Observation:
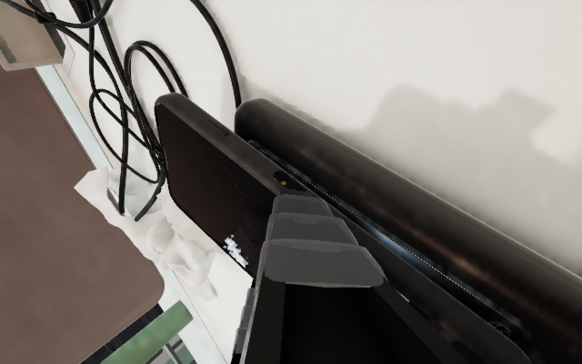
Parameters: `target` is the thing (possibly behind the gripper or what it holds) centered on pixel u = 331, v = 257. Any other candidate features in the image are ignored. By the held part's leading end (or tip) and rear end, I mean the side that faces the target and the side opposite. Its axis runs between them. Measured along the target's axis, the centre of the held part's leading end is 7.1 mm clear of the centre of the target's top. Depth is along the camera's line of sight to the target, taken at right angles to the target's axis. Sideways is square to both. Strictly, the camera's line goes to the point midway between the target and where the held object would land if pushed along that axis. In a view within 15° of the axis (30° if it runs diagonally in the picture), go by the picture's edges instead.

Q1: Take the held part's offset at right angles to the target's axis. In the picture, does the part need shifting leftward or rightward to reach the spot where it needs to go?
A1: It needs shifting rightward.

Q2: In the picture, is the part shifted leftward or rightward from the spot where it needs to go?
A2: It's shifted leftward.

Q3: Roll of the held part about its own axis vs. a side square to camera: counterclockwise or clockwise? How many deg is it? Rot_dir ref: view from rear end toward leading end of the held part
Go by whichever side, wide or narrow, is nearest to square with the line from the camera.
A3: 9 degrees counterclockwise

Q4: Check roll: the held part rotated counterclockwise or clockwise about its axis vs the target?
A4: clockwise

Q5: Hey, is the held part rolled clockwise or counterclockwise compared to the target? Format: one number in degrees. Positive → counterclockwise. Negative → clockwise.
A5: -6

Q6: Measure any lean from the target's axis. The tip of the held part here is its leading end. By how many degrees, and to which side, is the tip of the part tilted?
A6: 3° to the left

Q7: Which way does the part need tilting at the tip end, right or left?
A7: Right

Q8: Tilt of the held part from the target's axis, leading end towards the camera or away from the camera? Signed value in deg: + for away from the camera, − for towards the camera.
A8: 0

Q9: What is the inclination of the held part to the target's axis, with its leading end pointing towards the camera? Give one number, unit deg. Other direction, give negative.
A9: 0
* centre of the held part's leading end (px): (289, 241)
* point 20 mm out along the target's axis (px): (306, 288)
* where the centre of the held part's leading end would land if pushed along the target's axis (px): (299, 233)
